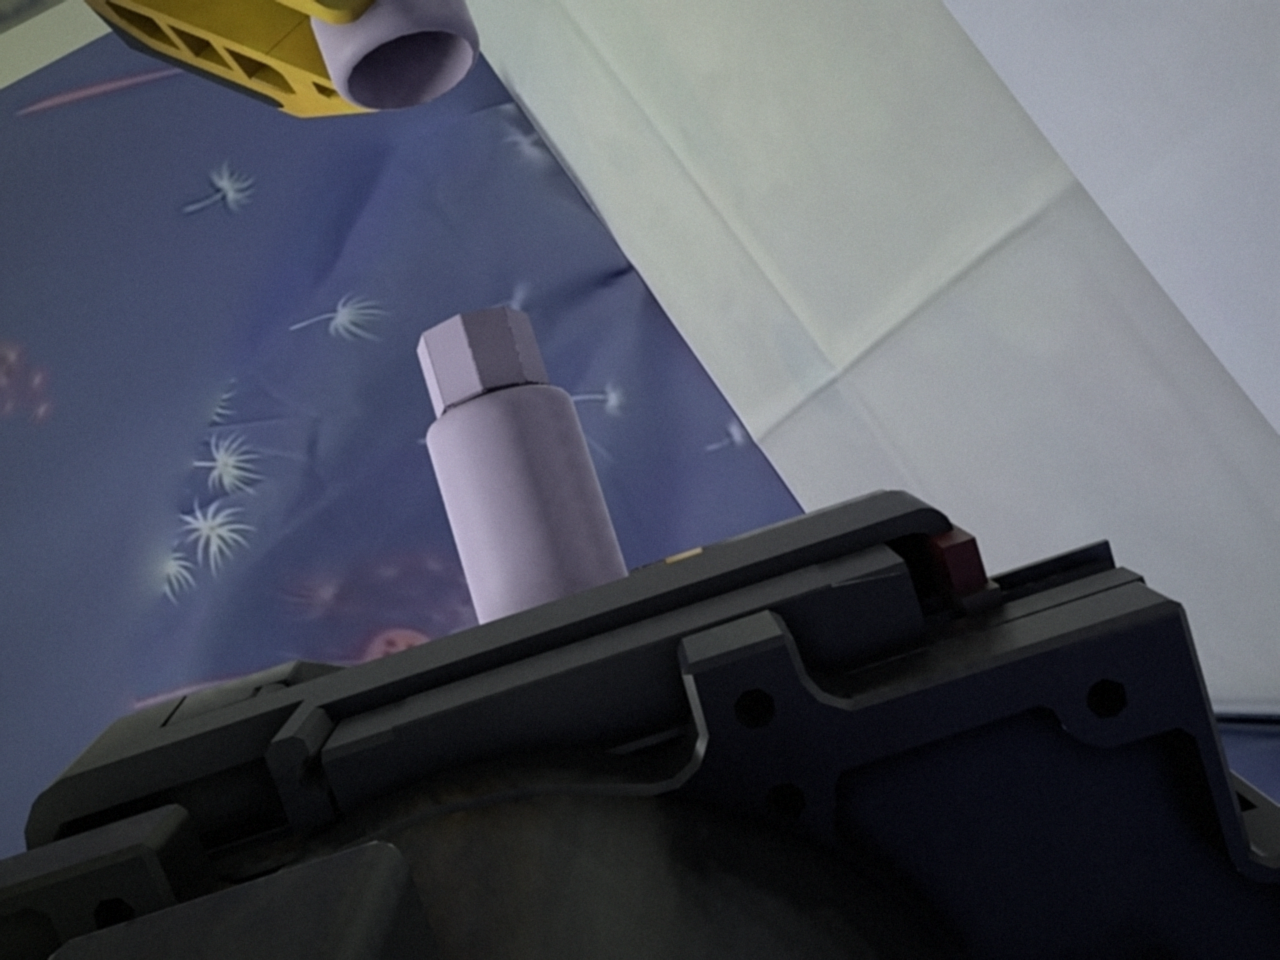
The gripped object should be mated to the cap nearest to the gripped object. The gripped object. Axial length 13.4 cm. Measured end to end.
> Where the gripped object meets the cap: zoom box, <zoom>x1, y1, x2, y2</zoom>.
<zoom>0, 0, 770, 770</zoom>
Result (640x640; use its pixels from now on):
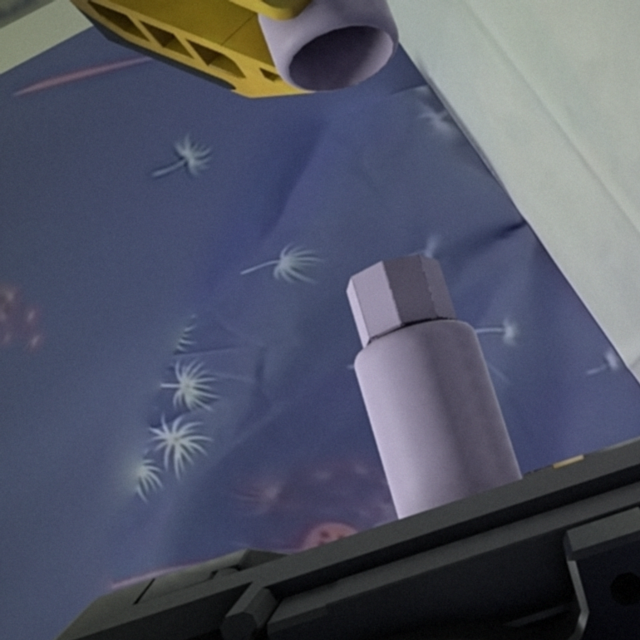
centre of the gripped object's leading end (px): [392, 275]
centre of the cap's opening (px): [341, 59]
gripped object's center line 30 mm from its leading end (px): [441, 437]
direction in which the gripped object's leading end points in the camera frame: [-0.30, -0.93, 0.19]
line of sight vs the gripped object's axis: 70°
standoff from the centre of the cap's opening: 0.0350 m
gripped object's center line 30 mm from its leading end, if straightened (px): [451, 434]
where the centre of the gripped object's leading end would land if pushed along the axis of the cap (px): [327, 100]
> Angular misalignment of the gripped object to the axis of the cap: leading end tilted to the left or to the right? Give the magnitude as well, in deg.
right, 3°
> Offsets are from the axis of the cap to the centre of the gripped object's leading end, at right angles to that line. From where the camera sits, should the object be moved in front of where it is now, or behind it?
in front
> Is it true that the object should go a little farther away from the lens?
No
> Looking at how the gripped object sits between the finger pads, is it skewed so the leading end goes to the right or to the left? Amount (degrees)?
0°
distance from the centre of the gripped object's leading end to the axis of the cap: 0.0125 m
